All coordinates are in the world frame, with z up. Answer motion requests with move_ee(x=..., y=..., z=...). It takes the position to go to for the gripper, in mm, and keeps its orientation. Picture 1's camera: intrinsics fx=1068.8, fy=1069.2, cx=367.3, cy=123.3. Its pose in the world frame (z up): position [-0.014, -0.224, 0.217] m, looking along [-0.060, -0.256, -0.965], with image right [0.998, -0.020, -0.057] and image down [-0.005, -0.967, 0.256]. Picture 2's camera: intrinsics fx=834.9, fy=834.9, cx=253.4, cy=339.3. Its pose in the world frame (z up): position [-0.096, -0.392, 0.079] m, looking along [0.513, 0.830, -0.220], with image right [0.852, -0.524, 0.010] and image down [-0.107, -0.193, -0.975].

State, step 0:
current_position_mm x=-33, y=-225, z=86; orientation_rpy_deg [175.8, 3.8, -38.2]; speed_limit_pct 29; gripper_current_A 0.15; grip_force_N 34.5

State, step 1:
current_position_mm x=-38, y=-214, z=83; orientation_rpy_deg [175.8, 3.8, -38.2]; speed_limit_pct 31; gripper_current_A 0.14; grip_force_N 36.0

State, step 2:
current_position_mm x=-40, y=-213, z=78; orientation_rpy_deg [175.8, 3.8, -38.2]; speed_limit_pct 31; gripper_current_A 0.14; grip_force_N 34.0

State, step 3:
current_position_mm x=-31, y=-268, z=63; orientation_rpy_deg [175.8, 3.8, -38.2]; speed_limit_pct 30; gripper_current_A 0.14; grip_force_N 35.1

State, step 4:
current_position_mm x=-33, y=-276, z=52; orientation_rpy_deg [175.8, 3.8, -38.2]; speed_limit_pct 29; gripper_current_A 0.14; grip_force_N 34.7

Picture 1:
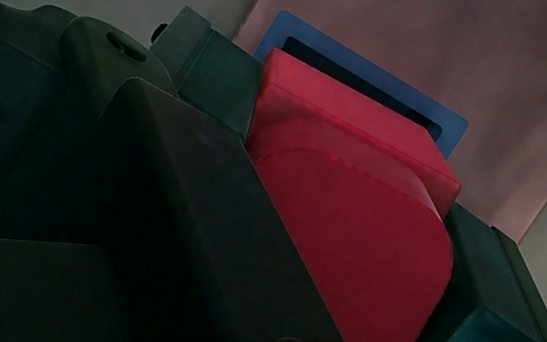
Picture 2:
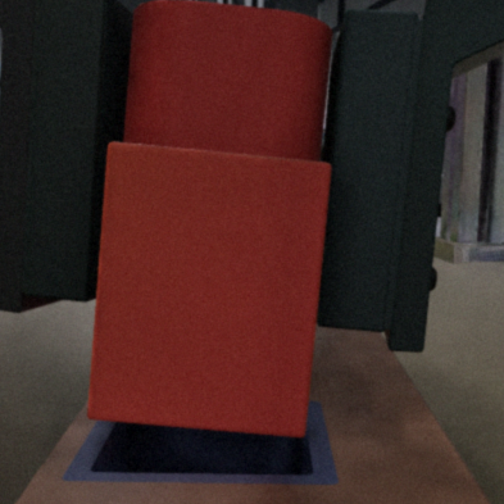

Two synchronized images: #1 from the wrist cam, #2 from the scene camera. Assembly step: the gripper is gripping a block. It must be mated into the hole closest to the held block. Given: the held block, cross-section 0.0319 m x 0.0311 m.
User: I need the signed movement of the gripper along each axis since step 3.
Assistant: x=-2, y=-8, z=-11
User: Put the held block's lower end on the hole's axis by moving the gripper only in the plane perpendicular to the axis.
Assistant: move_ee(x=-31, y=-276, z=52)
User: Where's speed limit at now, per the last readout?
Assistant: 29%
